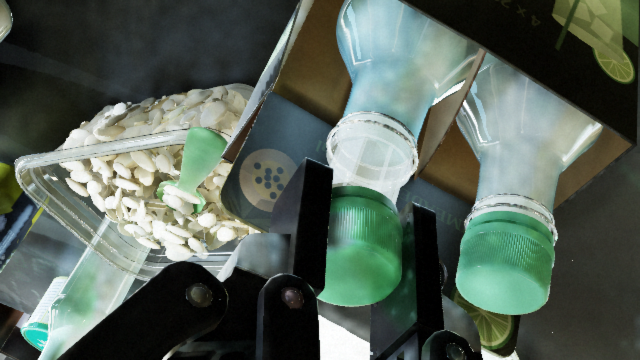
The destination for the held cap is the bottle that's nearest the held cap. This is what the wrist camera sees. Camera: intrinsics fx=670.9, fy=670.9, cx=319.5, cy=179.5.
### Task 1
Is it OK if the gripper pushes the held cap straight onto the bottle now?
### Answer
No. Tilt the held cap's rear end 12° to the left and 10° further from the camera, pivoting on its leading end. Then push it straight on.
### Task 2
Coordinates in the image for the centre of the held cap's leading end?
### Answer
[351, 219]
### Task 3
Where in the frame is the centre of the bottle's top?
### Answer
[355, 203]
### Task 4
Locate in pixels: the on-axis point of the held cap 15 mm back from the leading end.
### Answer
[349, 264]
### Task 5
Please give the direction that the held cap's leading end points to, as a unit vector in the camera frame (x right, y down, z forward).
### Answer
[0.06, -0.69, 0.72]
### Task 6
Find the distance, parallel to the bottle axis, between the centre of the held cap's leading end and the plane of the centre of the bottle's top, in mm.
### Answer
6 mm
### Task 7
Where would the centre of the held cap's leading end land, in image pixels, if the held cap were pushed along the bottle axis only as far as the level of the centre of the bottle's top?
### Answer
[357, 202]
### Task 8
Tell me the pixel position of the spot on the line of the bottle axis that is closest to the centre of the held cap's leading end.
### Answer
[349, 219]
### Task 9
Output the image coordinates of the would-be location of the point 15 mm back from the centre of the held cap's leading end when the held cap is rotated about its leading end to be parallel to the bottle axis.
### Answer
[335, 267]
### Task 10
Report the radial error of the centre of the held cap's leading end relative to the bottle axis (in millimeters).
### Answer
1 mm
